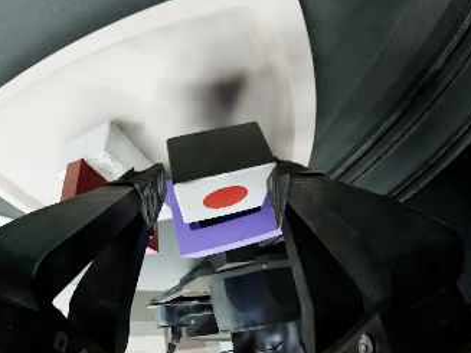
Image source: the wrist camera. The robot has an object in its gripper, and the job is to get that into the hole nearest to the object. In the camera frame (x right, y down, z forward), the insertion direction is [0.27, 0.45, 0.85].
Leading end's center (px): x=219, y=196
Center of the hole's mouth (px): x=220, y=202
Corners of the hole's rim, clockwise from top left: x=182, y=193, x=249, y=172, x=262, y=210, x=190, y=231
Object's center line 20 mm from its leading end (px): x=218, y=174
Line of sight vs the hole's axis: 17°
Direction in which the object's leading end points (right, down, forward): [0.07, 0.65, 0.76]
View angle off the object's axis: 27°
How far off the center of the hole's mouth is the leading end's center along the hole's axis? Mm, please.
Can't tell exactly from this far: about 0 to 15 mm. A closer look would settle it.
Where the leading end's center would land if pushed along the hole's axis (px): x=224, y=202
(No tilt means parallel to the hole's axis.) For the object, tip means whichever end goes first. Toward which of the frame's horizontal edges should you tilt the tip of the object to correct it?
Toward the top edge
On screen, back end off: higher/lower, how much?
Higher, 13°
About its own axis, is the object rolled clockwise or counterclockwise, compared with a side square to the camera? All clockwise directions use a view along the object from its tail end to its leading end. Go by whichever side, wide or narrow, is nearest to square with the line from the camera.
Counterclockwise
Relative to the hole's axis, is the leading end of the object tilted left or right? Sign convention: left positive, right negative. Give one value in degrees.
11
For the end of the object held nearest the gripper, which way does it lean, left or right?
right
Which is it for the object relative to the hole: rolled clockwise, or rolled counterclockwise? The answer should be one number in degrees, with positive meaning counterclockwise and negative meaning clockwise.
1
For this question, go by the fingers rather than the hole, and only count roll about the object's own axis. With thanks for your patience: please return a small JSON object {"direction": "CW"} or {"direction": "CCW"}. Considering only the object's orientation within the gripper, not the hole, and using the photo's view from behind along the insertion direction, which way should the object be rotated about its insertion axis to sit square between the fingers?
{"direction": "CW"}
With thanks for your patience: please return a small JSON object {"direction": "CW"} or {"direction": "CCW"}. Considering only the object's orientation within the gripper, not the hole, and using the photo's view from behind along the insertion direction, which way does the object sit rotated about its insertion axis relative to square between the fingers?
{"direction": "CCW"}
